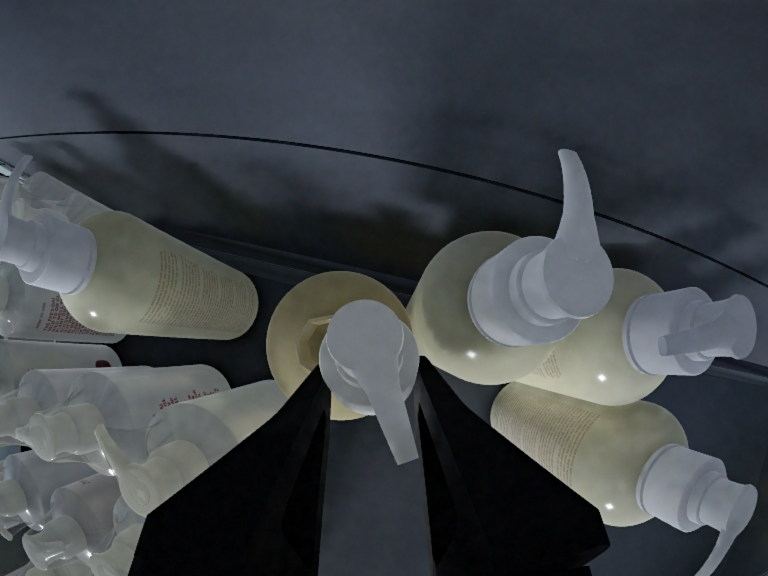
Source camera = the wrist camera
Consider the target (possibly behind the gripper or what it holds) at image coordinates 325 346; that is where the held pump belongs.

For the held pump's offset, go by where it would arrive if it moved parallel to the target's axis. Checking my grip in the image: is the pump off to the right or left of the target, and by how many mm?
Right, 18 mm
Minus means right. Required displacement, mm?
18 mm
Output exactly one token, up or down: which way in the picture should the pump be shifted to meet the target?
up
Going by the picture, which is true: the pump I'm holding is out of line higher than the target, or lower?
lower
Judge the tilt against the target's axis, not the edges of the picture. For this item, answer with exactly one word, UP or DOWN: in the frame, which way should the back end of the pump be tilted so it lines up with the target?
DOWN
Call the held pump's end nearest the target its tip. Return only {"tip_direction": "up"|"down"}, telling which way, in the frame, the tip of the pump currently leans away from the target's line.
{"tip_direction": "down"}
